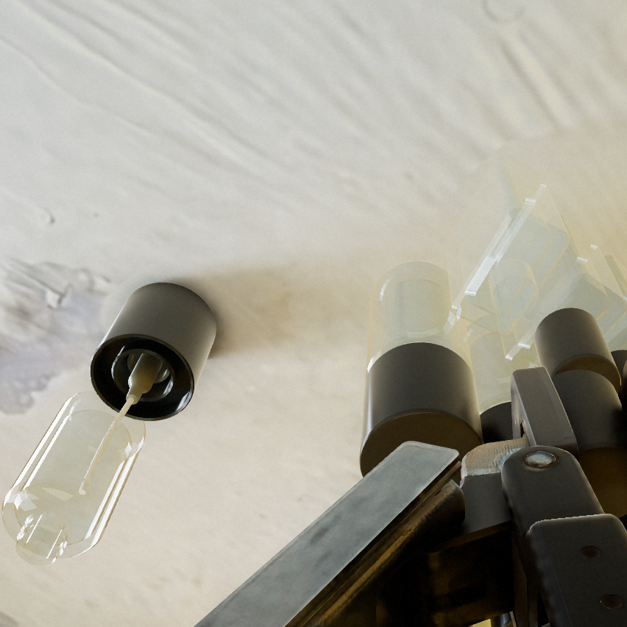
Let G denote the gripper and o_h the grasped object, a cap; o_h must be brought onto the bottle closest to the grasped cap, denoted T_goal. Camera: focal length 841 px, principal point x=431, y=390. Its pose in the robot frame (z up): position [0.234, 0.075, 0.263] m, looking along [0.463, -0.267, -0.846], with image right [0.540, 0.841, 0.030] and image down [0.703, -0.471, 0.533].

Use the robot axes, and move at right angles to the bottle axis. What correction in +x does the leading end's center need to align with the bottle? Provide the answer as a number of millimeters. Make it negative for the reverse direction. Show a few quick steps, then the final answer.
Move right ≈ -6.1 mm, along [0.26, 0.97, 0.00]
Move away from the camera ≈ -5.0 mm, along [0.97, -0.26, 0.00]
x: -6.1 × 0.26 + -5.0 × 0.97 = -6.4 mm
=> -6.4

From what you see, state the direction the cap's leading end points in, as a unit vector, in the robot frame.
[-0.01, 0.00, -1.00]

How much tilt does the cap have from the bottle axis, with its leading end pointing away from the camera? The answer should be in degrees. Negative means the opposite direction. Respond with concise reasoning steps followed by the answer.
Leading end at x=574, y=407
20 mm back along its center line: x=592, y=463
If it were straight, that would be at x=591, y=462
The difference has a component of 0.4 px away from the camera
At about 3.95 px/mm, that's 0.4 / 3.95 = 0.1 mm
Its rear end leans asin(0.1 / 20) = 0° that way
=> 0

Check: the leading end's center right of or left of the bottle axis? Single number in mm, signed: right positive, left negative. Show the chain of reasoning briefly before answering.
Leading end at x=574, y=407, bottle at x=515, y=296
Gap along the axis ≈ 49.1 mm
Pushed straight on, it lands at x=542, y=306
Its miss has a component of 23.0 px right
Scale that way ≈ 3.79 px/mm
Offset = 23.0 / 3.79 = 6.1 mm
=> 6.1

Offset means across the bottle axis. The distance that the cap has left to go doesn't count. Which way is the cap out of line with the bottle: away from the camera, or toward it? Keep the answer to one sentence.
It is out of line away from the camera.

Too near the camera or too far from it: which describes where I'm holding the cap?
Too far from it.
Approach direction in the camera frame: [-0.03, -0.53, 0.85]
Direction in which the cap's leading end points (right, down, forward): [-0.04, -0.54, 0.84]
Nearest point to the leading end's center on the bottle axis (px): x=541, y=396
